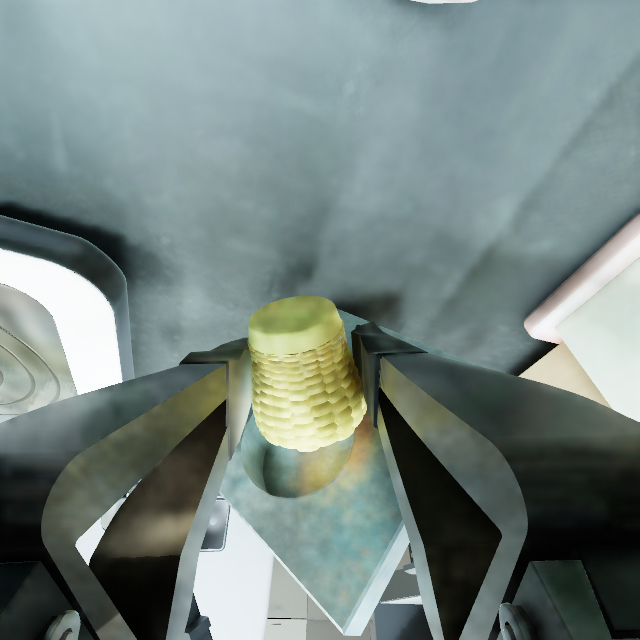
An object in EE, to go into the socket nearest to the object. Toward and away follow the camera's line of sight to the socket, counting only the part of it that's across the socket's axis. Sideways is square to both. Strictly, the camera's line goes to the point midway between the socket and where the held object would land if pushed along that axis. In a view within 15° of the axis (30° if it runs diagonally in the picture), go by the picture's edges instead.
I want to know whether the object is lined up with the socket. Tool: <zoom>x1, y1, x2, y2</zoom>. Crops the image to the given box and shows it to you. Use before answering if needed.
<zoom>210, 310, 480, 580</zoom>
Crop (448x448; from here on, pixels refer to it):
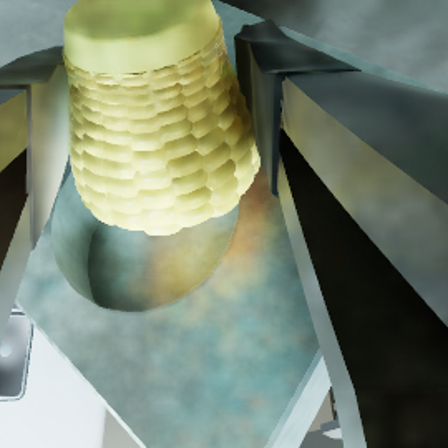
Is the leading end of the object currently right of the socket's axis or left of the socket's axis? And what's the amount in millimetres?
Right, 9 mm
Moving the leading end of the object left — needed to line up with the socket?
Yes
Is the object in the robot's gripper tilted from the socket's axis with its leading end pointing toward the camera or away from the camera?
Toward
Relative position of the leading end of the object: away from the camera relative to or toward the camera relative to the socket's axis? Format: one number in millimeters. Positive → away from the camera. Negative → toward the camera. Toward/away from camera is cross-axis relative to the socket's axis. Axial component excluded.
+2
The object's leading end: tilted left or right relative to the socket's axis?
Left
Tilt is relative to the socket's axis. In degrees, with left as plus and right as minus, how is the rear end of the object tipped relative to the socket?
-12°
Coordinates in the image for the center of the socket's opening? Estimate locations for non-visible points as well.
[142, 206]
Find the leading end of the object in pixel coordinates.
[168, 163]
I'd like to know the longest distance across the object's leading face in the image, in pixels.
184 px
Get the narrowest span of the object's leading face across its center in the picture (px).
125 px
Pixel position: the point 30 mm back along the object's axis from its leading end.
[143, 39]
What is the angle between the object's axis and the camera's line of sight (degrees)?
49°
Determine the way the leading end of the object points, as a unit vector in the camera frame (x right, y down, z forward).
[0.15, 0.89, 0.44]
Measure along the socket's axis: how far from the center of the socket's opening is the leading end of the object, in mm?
6 mm
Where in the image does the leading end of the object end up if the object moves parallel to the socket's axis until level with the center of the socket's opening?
[175, 177]
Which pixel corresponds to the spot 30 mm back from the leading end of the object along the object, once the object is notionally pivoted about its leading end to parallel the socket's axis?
[127, 75]
